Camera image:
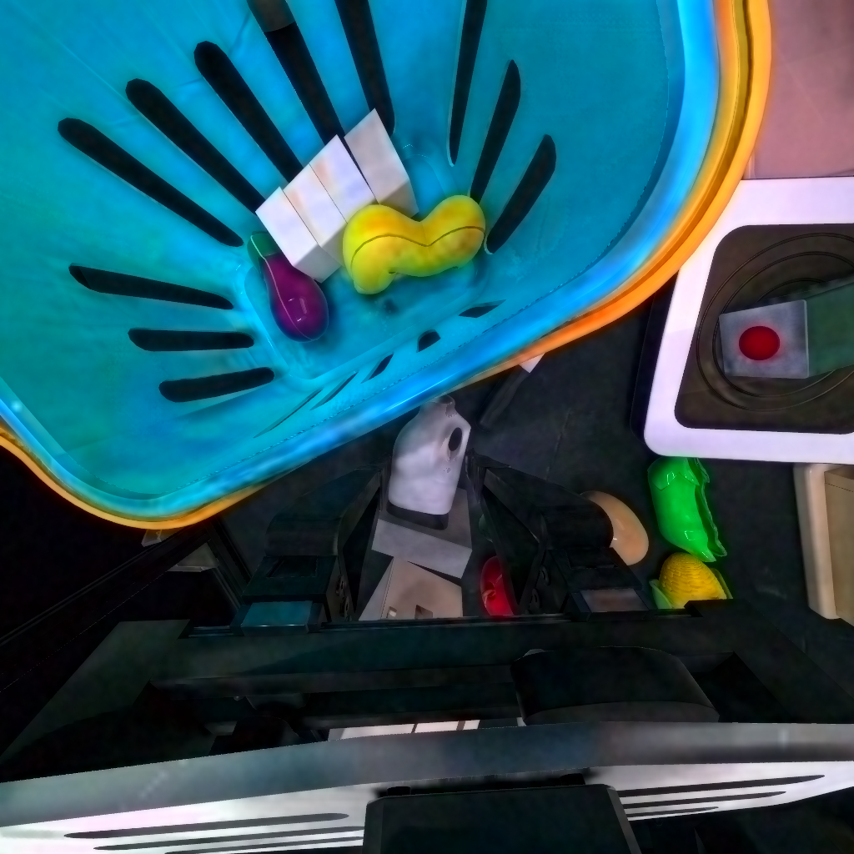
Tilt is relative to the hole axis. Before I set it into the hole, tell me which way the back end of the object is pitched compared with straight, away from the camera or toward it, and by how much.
Toward the camera by 13°
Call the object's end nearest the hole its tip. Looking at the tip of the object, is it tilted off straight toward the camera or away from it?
Away
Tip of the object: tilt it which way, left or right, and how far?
5° to the left
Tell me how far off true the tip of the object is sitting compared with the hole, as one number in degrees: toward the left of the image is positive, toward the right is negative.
-5°
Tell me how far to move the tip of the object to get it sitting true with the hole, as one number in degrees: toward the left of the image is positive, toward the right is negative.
5°
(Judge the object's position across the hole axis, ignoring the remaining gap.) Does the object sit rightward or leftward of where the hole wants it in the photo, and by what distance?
Leftward, 1.2 mm
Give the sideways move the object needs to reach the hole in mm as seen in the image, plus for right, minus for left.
+1.2 mm
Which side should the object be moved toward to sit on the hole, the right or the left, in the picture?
right
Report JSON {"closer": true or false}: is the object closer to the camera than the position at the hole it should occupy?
{"closer": true}
